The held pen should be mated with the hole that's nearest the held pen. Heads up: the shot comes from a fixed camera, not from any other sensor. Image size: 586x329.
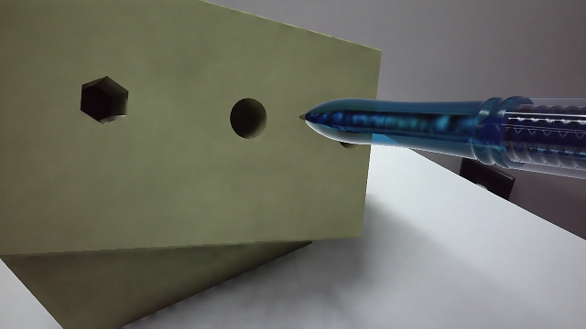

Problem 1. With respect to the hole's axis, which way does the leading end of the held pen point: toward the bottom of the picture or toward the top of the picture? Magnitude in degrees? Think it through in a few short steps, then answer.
Leading end at x=299, y=116
50 mm back along its center line: x=479, y=130
If it were straight, that would be at x=475, y=115
The difference has a component of 14.6 px toward the bottom of the picture
At about 6.57 px/mm, that's 14.6 / 6.57 = 2.2 mm
Its tail end leans asin(2.2 / 50) = 3° that way, so its leading end points toward the top of the picture
Answer: up, 3 degrees
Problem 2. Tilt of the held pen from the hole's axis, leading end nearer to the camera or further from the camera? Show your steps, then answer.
If it were straight, the held pen would be seen about 32° from end-on
It's seen about 34° from end-on
Its tail end leans 34 - 32 = 2° further from the camera, so its leading end points nearer to the camera
Answer: nearer
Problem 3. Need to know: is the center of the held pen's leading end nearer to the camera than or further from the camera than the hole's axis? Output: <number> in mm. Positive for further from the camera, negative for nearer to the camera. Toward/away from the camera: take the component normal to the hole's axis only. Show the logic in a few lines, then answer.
Leading end at x=299, y=116, hole at x=249, y=118
Gap along the axis ≈ 27.3 mm
Pushed straight in, it lands at x=253, y=117
Its miss has a component of 4.4 px further from the camera
Scale that way ≈ 2.88 px/mm
Offset = 4.4 / 2.88 = 1.5 mm
Answer: +1.5
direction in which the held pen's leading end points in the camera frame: [-0.54, -0.14, 0.83]
